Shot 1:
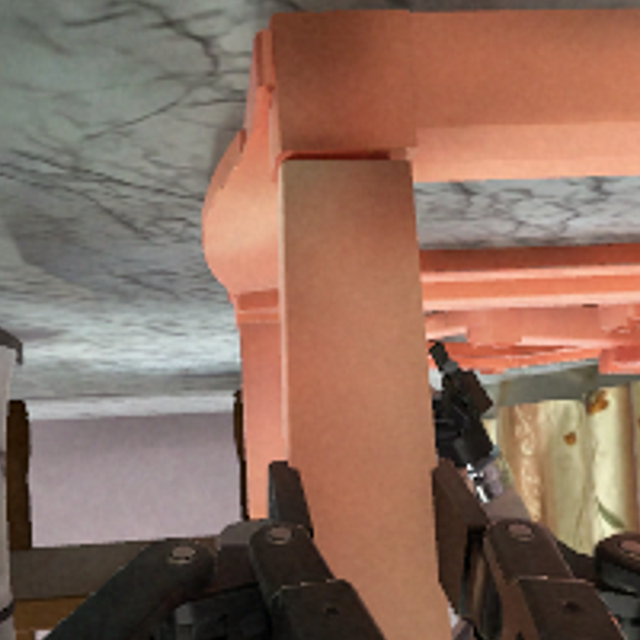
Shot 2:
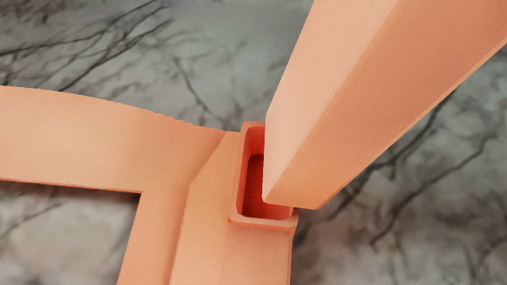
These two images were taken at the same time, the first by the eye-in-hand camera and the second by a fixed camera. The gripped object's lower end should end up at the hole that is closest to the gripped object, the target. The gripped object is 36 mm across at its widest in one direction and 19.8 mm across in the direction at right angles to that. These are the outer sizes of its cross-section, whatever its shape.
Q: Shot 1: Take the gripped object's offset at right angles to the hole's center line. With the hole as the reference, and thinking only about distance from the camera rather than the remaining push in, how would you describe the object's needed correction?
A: Further from the camera

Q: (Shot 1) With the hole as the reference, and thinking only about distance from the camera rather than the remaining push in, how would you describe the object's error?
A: Closer to the camera than the target

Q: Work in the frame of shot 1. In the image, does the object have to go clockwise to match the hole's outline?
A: Yes.

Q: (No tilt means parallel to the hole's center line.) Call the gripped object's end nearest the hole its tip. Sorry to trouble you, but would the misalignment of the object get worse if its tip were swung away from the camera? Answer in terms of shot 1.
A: Yes
